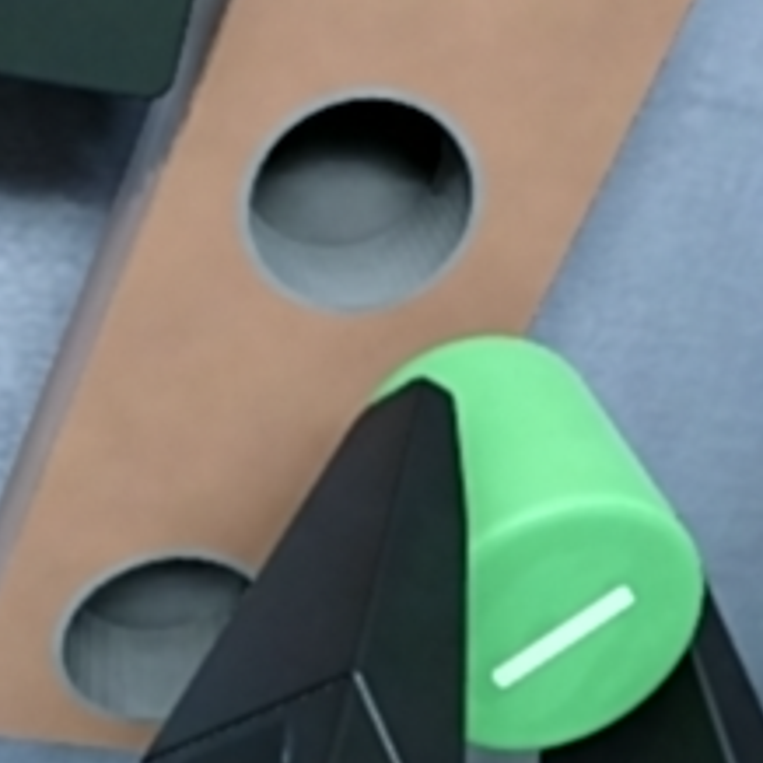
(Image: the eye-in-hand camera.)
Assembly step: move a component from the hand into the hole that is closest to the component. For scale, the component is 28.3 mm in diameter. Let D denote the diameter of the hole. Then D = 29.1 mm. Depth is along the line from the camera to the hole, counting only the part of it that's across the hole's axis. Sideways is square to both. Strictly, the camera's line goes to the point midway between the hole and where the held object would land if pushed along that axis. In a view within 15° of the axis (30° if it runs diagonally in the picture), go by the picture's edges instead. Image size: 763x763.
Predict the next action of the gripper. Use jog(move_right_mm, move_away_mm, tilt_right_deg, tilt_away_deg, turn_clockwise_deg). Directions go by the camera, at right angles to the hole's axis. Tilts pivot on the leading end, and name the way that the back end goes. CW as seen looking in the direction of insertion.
jog(0.4, -16.4, -1, 0, 0)

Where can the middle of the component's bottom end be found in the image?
(468, 444)

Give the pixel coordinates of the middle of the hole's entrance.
(363, 205)

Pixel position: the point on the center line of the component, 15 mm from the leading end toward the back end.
(513, 535)

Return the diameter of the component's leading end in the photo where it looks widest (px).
260

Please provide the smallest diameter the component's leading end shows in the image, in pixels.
203

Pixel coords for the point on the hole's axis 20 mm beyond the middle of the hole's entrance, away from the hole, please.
(397, 280)

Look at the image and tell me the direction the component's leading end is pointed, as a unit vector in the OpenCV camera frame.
[-0.28, -0.36, 0.89]

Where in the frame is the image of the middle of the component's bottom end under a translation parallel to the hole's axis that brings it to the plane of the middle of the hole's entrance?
(406, 305)

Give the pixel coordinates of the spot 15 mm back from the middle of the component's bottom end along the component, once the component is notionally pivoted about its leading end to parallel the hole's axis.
(510, 536)
